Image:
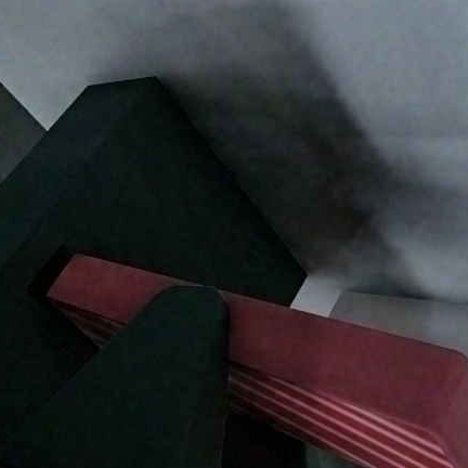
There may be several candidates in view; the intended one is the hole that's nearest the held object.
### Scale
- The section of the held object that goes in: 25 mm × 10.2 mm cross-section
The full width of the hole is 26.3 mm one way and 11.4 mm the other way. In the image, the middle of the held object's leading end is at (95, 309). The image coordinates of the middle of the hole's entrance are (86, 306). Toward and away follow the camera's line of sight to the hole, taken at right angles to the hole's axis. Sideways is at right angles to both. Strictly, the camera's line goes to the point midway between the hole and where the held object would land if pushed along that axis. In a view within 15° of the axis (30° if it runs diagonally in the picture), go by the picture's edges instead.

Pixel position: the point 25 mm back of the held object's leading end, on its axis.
(185, 340)

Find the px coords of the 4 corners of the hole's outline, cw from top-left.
(62, 243), (140, 320), (110, 366), (25, 290)

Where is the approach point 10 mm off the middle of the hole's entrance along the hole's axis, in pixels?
(114, 315)

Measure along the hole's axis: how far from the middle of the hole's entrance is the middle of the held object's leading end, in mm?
3 mm

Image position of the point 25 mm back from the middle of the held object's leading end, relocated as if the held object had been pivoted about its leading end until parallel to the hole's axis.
(175, 335)

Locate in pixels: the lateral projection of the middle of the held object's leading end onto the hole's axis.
(96, 309)

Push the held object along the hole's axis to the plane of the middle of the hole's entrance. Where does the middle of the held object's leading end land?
(86, 306)

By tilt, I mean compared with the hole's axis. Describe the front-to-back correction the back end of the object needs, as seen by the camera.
Leaning toward the camera

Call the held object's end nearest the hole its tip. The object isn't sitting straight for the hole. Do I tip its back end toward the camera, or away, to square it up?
Toward

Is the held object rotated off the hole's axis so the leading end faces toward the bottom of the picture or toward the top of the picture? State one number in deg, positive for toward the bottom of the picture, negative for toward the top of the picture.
-1

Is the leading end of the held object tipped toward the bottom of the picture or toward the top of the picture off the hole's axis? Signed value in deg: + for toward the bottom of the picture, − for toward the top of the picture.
-1

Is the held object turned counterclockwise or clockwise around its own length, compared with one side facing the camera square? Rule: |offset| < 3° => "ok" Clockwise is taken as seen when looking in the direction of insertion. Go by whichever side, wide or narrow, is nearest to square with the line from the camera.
Clockwise

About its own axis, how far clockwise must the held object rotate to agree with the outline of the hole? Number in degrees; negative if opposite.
1

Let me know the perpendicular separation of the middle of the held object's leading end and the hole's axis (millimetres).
0
